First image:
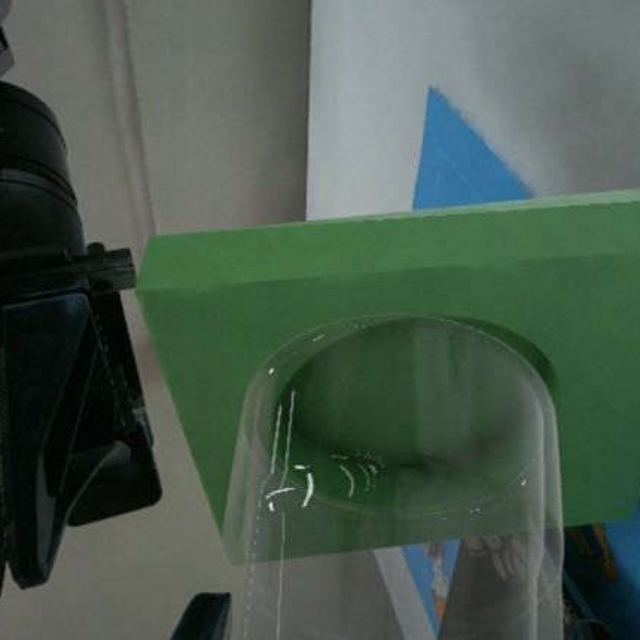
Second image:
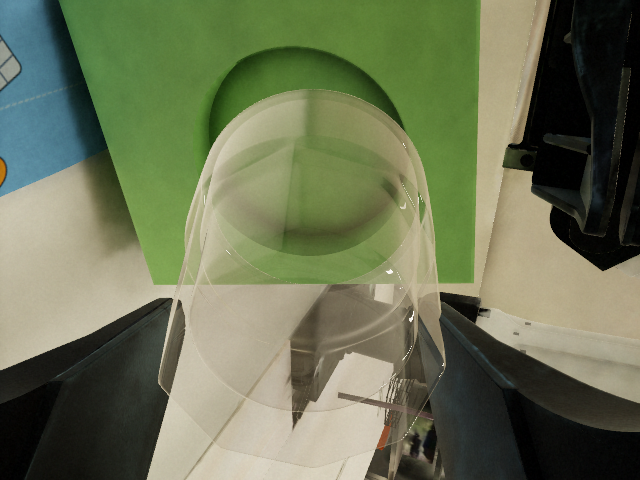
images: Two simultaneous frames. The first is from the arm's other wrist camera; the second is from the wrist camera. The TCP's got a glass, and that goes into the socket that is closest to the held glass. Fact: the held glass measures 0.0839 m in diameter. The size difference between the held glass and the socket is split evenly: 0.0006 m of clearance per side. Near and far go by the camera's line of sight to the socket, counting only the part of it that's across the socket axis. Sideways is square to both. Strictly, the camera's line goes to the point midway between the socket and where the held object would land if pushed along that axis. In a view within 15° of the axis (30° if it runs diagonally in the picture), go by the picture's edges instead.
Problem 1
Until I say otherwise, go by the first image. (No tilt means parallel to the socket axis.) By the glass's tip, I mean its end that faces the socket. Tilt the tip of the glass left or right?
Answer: Left
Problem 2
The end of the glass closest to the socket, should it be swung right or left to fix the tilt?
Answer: It should be swung left.
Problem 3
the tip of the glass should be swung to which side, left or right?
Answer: left
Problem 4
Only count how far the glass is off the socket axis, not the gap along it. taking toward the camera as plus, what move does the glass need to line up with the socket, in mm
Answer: -12 mm
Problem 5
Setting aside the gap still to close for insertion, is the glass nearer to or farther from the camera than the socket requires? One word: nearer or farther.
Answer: nearer
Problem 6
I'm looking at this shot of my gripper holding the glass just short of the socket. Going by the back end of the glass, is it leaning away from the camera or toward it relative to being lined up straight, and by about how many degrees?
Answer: Toward the camera, 2°
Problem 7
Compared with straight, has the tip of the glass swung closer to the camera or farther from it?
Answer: farther
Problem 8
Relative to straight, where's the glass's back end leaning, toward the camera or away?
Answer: It's leaning toward the camera.
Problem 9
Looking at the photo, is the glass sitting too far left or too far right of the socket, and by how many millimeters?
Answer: Too far left, 6 mm
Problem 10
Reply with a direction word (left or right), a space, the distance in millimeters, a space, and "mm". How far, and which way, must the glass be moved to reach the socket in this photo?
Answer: right 6 mm
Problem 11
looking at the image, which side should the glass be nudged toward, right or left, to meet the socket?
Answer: right
